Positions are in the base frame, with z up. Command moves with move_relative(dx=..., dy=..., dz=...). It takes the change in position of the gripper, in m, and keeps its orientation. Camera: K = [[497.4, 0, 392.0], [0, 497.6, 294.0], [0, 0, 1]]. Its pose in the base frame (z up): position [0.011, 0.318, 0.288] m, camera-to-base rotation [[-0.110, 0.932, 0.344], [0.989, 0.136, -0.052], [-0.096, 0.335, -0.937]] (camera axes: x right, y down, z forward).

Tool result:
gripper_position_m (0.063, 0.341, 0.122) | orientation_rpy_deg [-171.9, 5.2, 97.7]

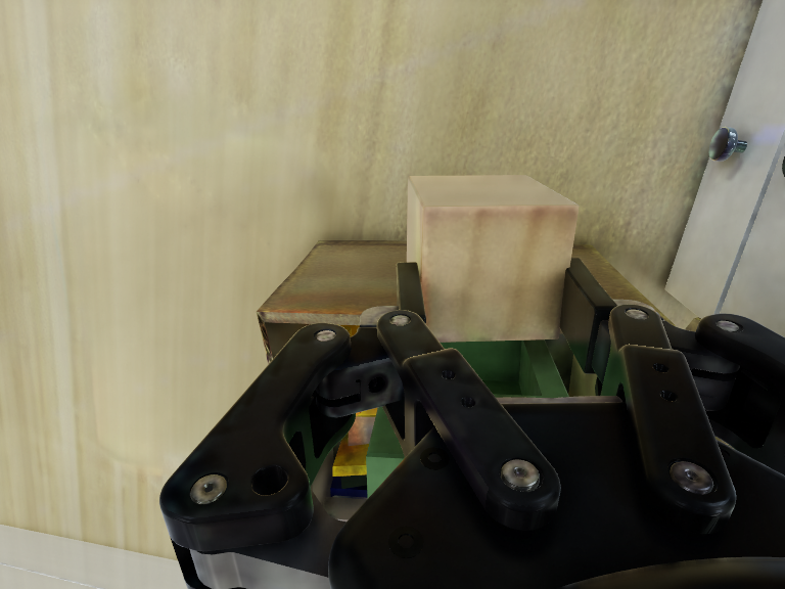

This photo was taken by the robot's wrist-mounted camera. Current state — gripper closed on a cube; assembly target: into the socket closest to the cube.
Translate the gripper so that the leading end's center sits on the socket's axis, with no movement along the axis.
move_relative(dx=0.000, dy=0.001, dz=-0.012)

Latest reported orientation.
[-171.9, 5.2, 97.7]

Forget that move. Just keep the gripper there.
move_relative(dx=0.000, dy=0.000, dz=0.000)
